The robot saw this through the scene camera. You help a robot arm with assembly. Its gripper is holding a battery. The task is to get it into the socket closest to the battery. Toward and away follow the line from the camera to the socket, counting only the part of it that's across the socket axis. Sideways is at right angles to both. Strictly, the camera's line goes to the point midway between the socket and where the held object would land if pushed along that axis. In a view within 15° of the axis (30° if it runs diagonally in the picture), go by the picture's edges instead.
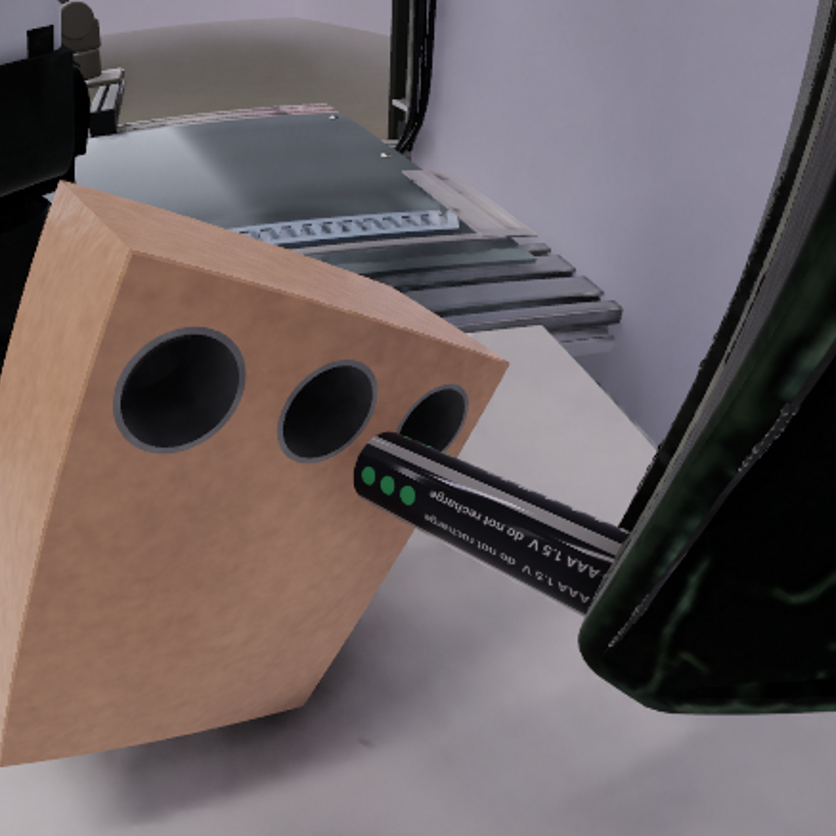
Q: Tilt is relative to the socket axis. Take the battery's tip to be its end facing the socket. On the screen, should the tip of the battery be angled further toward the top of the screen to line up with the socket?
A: Yes
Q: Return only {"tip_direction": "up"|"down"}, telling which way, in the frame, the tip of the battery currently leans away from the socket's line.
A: {"tip_direction": "down"}
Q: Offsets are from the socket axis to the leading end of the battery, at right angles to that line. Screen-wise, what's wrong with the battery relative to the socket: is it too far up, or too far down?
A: It's too far down on the screen.
